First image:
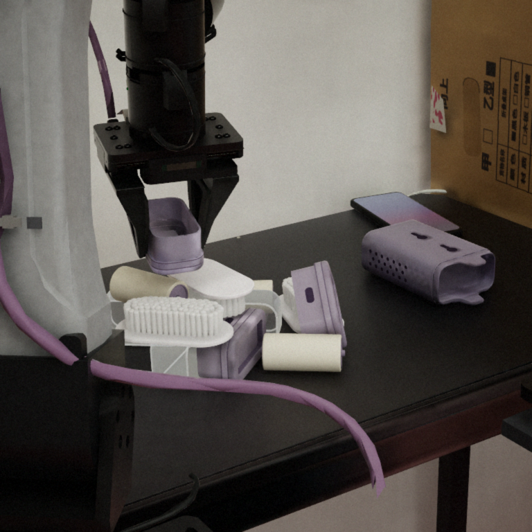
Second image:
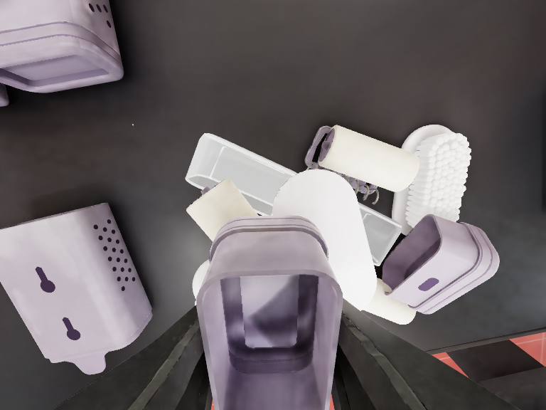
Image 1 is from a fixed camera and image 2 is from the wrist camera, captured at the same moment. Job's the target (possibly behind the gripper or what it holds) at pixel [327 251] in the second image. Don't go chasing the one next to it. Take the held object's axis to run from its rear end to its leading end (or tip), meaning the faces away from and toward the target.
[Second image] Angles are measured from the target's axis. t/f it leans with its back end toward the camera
false
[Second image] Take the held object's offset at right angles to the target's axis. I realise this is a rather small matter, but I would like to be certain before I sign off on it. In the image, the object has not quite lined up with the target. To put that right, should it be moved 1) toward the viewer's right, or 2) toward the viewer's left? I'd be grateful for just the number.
1
